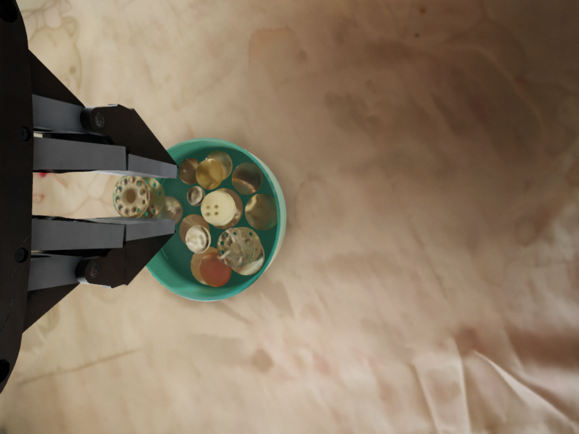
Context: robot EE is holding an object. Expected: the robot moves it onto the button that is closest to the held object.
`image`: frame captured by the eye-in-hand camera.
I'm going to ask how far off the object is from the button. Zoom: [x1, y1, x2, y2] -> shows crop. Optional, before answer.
[120, 150, 250, 280]
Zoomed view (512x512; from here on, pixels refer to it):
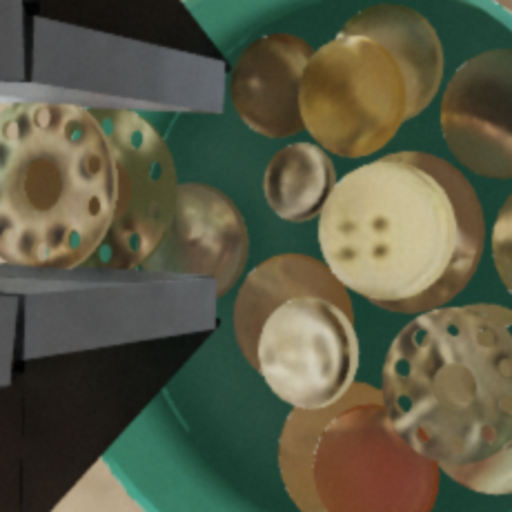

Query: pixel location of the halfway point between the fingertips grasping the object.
(108, 189)

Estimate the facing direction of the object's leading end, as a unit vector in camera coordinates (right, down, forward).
[0.30, -0.02, 0.96]

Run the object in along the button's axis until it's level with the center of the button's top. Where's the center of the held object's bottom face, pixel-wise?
(237, 195)

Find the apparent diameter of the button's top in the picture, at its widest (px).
121

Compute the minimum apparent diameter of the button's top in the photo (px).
108

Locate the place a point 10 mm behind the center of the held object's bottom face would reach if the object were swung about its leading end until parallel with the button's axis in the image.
(55, 188)

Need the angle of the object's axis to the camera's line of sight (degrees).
39

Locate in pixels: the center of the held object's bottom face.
(108, 190)

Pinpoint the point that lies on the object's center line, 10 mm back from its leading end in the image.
(49, 188)

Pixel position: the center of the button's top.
(188, 243)

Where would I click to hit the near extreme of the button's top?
(243, 244)

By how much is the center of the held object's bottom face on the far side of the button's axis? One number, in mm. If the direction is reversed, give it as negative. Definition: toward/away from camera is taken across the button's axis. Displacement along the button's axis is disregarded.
-8.0

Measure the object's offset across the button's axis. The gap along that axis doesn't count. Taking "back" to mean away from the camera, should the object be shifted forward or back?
back
